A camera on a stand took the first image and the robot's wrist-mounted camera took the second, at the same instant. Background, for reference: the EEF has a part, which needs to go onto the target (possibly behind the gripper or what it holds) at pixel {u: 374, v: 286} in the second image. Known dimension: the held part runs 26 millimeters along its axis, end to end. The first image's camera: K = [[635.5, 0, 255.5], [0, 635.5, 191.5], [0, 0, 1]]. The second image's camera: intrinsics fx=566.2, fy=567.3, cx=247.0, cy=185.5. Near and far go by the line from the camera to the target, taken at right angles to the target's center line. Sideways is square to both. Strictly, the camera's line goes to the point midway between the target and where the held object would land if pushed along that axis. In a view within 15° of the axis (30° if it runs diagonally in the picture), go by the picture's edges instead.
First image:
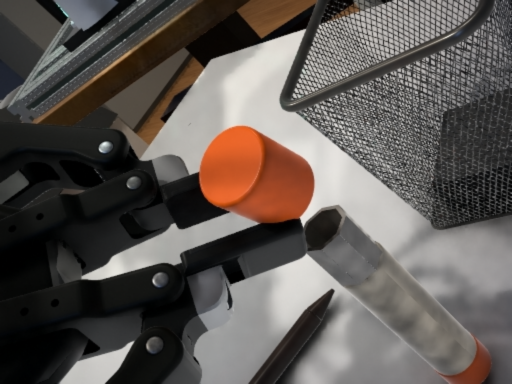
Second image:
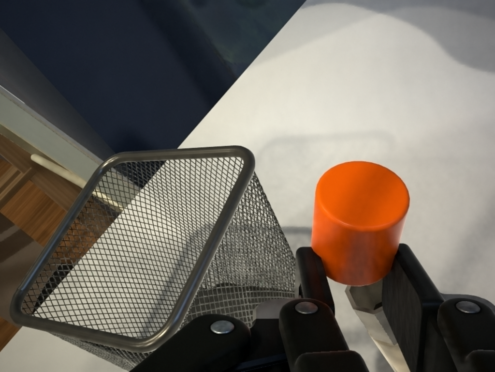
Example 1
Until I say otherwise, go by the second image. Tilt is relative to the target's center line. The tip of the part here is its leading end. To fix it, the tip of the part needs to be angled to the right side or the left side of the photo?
It needs to be angled to the right side.
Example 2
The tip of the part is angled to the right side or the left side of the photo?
It is angled to the left side.
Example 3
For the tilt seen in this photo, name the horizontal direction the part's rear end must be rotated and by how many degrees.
Left, 23°
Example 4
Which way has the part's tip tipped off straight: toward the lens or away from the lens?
Away from the lens, by 10°.
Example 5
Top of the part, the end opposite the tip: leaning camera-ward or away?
Camera-ward
